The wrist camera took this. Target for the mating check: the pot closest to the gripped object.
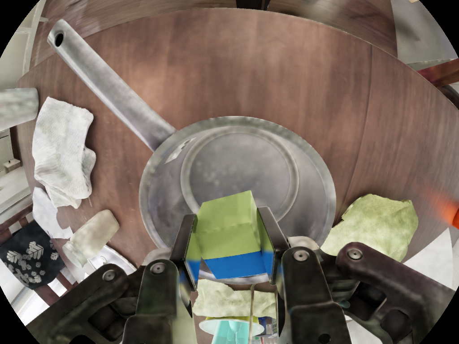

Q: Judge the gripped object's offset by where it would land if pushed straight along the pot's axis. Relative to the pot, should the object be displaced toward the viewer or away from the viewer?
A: Away from the viewer
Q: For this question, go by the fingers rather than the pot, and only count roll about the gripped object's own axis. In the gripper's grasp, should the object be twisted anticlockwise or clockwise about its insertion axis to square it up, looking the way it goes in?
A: Clockwise
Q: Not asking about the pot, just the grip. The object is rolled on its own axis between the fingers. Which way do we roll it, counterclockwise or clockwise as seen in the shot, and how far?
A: Clockwise, 15°
